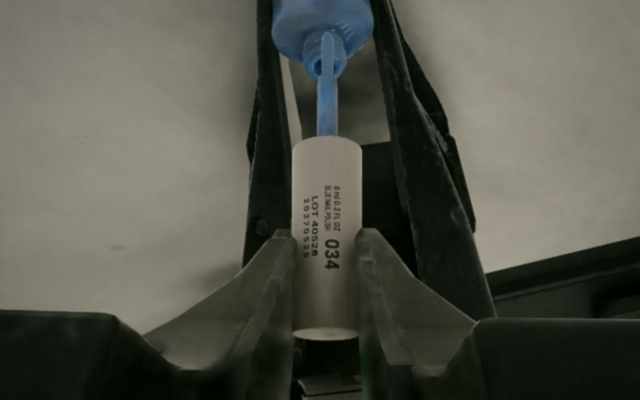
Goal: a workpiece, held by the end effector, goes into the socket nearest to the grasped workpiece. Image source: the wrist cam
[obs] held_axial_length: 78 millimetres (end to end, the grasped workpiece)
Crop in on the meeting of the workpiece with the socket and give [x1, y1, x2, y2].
[230, 0, 420, 190]
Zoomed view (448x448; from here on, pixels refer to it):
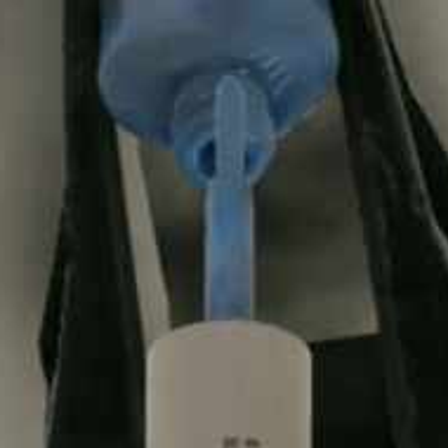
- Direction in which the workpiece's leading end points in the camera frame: [0.01, -0.93, 0.38]
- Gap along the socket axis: 9 mm
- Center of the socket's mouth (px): [224, 160]
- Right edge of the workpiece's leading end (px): [243, 78]
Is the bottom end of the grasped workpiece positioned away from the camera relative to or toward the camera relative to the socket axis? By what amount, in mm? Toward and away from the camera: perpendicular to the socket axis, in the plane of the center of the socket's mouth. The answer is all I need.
Toward, 18 mm
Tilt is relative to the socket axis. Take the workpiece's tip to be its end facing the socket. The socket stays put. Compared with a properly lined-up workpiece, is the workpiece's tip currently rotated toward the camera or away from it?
The tip is rotated 19° toward the camera.
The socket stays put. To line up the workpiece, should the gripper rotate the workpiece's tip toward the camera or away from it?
Rotate the tip 19° away from the camera.
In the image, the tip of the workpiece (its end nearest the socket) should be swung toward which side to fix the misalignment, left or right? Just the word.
left
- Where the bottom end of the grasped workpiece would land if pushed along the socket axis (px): [226, 32]
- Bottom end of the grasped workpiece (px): [230, 78]
